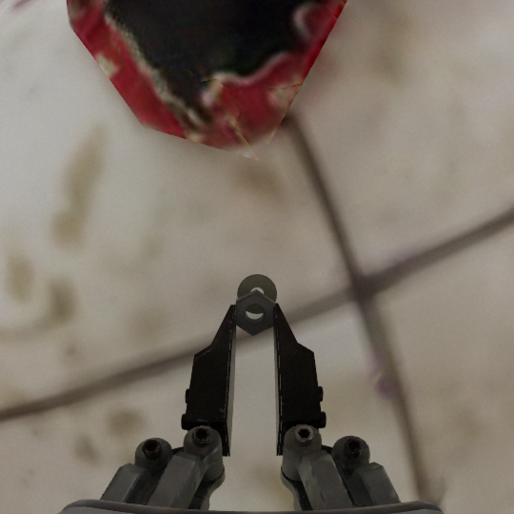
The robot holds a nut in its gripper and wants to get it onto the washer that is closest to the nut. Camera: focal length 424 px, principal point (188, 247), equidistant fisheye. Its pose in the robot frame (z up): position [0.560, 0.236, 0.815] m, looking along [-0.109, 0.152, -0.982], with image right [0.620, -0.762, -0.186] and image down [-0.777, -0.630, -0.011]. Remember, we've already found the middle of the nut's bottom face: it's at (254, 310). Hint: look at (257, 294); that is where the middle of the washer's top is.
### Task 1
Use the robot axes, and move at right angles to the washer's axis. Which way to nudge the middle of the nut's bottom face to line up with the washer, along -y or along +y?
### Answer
+y

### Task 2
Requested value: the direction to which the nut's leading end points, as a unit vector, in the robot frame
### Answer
[0.03, 0.06, -1.00]

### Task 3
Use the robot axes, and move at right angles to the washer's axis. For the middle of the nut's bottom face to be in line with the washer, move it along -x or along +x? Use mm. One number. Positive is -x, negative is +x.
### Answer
-5.4

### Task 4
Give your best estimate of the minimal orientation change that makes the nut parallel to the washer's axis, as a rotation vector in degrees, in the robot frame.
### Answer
[-4, 2, 0]

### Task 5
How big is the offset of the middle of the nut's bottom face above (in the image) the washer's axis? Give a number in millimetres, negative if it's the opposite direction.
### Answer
-6.3

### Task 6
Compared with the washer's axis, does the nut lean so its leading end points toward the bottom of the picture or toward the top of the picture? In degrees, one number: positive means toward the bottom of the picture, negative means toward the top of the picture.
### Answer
-4
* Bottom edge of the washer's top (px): (256, 314)
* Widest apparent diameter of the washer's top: 40 px
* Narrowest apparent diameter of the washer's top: 39 px
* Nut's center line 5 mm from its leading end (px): (254, 313)
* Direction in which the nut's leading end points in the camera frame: [0.16, -0.06, 0.99]

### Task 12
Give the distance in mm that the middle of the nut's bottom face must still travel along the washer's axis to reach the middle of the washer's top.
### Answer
Unclear from nearly end-on: probably 0 to 6 mm. A side view would settle it.
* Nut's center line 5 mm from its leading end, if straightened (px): (254, 312)
